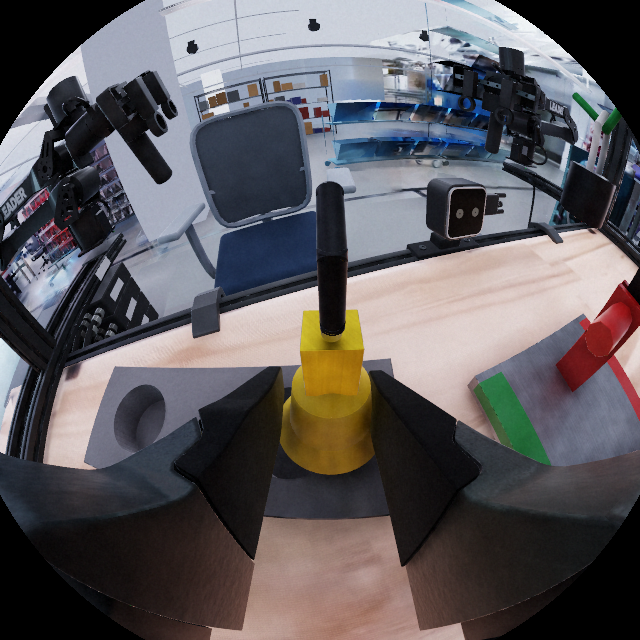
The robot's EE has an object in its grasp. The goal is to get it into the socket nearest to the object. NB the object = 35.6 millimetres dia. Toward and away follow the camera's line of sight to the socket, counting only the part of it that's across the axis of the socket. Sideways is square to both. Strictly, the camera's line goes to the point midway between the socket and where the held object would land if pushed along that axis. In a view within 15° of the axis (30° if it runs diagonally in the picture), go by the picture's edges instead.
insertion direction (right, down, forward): [0.11, 0.65, 0.75]
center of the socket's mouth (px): (288, 430)
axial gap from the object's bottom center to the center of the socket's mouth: 8.9 mm
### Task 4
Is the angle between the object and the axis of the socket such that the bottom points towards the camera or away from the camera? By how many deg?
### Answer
towards, 5°
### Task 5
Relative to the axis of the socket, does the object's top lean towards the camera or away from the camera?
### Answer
away
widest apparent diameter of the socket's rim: 97 px
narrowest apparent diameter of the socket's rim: 91 px
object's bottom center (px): (331, 423)
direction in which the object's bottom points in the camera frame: [0.03, 0.76, 0.65]
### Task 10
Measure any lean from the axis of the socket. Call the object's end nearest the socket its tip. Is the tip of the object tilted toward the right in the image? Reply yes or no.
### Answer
no
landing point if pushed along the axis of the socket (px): (332, 430)
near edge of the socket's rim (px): (311, 473)
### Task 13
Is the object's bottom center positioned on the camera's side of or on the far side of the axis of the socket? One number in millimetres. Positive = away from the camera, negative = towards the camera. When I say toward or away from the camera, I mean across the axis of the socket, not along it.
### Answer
-7.8
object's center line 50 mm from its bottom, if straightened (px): (307, 328)
